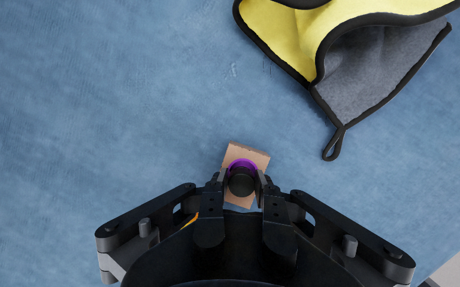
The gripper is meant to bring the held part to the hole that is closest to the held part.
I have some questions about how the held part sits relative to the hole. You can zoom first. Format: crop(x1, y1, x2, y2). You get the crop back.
crop(200, 120, 300, 220)
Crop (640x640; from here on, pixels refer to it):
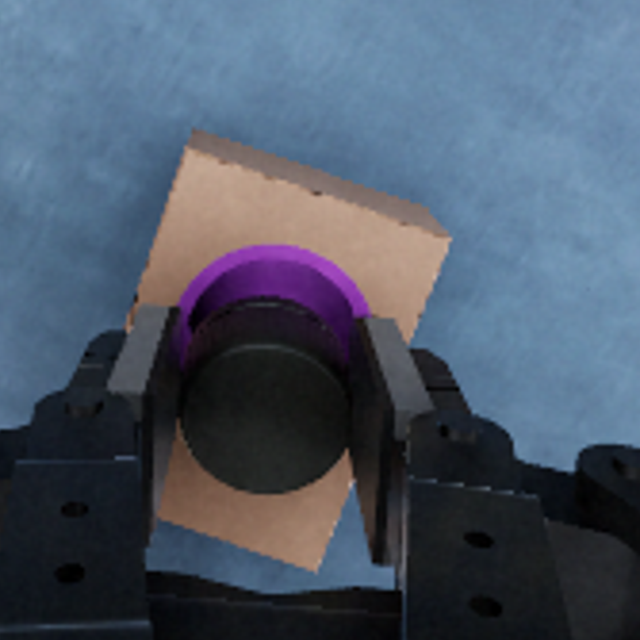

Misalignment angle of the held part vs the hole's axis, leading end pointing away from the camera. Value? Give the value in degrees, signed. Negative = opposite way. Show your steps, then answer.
Leading end at [264, 369]
10 mm back along its center line: [265, 398]
If it were straight, that would be at [265, 394]
The difference has a component of 4.7 px farther from the camera
At about 5.6 px/mm, that's 4.7 / 5.6 = 0.8 mm
Its rear end leans asin(0.8 / 10) = 5° that way, so its leading end points closer to the camera
Answer: -5

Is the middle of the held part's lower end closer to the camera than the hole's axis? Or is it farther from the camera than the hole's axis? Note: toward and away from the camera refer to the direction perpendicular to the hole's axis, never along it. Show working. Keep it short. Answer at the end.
Leading end at [264, 369], hole at [272, 342]
Gap along the axis ≈ 1.9 mm
Pushed straight in, it lands at [264, 365]
Its miss has a component of 22.7 px farther from the camera
Scale that way ≈ 5.26 px/mm
Offset = 22.7 / 5.26 = 4.3 mm
Answer: farther

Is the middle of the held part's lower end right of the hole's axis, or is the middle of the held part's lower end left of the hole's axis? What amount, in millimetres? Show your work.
Leading end at [264, 369], hole at [272, 342]
Gap along the axis ≈ 1.9 mm
Pushed straight in, it lands at [264, 365]
Its miss has a component of 9.7 px left
Scale that way ≈ 5.57 px/mm
Offset = 9.7 / 5.57 = 1.7 mm
Answer: left, 1.7 mm
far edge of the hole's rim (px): [277, 423]
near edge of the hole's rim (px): [266, 258]
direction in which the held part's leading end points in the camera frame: [0.06, -0.26, 0.97]
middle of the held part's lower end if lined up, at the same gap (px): [272, 346]
